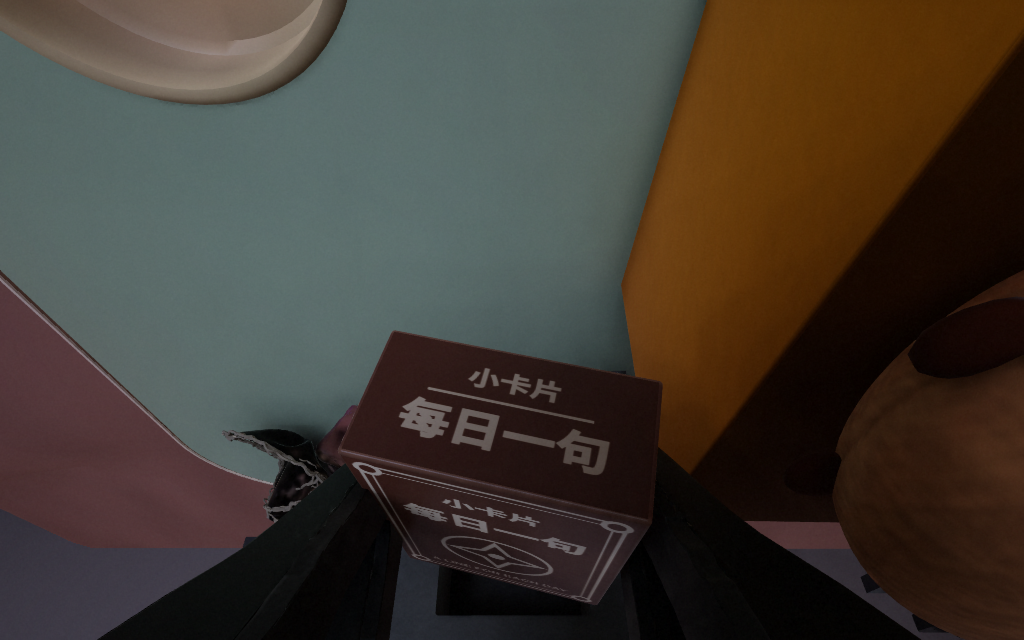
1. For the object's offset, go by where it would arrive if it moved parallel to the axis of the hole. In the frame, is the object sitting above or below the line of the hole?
Below
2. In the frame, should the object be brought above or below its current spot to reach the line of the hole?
Above
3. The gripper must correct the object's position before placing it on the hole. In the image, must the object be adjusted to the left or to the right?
To the left
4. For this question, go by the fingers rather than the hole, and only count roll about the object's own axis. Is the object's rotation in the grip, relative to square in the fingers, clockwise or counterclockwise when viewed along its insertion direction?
Clockwise
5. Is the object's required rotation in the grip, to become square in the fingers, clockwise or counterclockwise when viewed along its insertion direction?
Counterclockwise
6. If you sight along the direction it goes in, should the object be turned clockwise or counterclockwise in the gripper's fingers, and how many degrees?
Counterclockwise, 14 degrees
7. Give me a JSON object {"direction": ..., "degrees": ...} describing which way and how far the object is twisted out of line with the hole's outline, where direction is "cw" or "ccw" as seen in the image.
{"direction": "cw", "degrees": 13}
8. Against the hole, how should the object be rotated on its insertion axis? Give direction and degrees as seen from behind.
Anticlockwise 13°
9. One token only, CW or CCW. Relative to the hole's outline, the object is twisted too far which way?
CW
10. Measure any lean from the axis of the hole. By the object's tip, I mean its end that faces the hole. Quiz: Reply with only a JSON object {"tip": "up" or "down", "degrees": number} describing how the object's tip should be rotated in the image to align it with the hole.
{"tip": "down", "degrees": 2}
